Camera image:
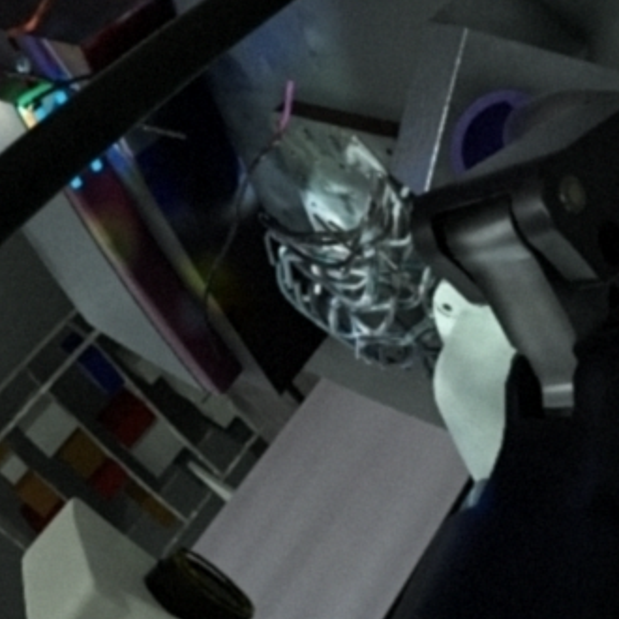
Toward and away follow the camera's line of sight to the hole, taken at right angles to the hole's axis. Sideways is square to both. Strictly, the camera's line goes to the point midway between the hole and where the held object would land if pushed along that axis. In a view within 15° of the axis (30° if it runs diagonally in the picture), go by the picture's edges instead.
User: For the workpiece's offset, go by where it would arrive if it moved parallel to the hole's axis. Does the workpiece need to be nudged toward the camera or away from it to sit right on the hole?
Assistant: Toward it
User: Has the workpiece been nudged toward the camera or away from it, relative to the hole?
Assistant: Away from it
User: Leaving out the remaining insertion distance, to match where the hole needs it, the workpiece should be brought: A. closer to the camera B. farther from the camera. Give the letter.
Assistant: A
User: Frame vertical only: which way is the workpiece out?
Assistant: Toward the top
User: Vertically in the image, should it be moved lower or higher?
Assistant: Lower
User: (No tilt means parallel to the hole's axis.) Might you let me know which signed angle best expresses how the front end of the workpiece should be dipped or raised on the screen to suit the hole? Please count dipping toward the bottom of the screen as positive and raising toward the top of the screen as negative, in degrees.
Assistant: -5°
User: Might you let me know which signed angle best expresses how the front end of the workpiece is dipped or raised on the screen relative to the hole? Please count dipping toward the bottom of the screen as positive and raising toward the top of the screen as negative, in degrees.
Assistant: +5°
